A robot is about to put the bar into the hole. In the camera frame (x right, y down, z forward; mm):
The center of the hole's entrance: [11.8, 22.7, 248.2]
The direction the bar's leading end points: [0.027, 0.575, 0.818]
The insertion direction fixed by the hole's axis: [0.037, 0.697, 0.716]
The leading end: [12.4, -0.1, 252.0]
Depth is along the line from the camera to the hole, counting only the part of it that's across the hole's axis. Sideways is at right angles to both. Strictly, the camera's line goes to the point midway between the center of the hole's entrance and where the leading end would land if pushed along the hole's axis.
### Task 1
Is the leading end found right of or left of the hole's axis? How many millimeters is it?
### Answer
right, 0.5 mm
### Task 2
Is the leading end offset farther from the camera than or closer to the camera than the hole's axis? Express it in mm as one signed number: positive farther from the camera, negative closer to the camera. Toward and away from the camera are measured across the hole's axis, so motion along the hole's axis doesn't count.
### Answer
18.9
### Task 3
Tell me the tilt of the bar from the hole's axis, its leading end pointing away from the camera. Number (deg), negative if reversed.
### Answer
9.1
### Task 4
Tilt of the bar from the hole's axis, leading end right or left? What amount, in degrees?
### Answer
left, 0.8°
